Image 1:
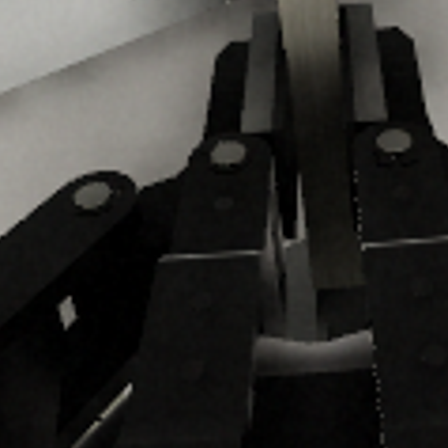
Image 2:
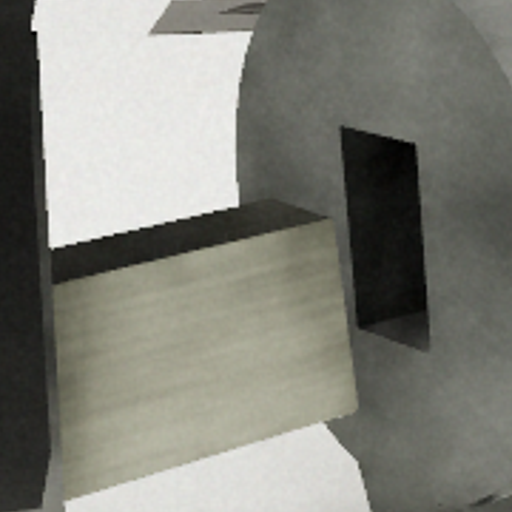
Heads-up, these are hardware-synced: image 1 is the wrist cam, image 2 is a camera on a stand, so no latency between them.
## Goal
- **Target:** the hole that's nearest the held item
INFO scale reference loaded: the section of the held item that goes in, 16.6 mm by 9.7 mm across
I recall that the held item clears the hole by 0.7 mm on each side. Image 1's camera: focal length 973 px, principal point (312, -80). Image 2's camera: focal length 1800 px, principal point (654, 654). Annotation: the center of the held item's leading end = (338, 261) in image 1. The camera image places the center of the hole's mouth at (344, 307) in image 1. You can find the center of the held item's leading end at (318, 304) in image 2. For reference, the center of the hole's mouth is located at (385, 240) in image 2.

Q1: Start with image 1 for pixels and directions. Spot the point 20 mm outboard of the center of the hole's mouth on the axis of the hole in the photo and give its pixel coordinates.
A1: (327, 218)
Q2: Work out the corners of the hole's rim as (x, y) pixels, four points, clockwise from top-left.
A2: (316, 279), (370, 272), (375, 338), (315, 346)
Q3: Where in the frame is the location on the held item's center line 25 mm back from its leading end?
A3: (325, 144)
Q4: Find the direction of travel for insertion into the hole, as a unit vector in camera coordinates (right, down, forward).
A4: [0.17, 0.93, 0.32]
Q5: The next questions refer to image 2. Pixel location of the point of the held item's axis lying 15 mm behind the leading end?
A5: (155, 347)
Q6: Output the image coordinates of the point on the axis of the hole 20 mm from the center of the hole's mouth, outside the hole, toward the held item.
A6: (179, 286)
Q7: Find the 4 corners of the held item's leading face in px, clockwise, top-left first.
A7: (275, 196), (334, 216), (360, 410), (303, 383)
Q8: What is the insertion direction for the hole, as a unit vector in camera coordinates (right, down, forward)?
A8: [0.73, -0.32, 0.61]
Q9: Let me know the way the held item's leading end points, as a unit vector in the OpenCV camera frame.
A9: [0.77, -0.34, 0.54]
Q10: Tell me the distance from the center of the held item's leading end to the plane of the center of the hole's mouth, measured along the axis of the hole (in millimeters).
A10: 7.3 mm
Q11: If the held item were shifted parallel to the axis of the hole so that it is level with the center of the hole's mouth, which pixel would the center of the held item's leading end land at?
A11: (388, 286)
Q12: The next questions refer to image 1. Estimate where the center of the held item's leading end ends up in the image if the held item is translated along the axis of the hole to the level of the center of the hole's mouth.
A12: (344, 292)
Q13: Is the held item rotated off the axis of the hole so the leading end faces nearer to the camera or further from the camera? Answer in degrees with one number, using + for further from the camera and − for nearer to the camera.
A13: -2
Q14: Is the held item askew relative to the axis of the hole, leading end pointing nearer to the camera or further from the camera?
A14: Nearer
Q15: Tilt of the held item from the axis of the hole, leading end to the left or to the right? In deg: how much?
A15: Left, 4 deg
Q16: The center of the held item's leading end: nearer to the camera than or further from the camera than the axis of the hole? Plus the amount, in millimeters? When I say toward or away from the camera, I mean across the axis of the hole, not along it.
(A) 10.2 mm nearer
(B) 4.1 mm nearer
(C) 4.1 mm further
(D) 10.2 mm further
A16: C
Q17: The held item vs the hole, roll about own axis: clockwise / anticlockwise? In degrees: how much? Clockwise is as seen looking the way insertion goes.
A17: 0 deg
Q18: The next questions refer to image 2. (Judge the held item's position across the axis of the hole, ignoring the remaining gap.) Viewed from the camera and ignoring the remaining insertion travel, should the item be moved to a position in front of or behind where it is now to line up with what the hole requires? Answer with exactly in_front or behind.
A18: in_front
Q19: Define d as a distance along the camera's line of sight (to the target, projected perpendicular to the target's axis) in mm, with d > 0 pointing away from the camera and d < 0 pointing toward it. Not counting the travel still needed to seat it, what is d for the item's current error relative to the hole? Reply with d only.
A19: 1.3
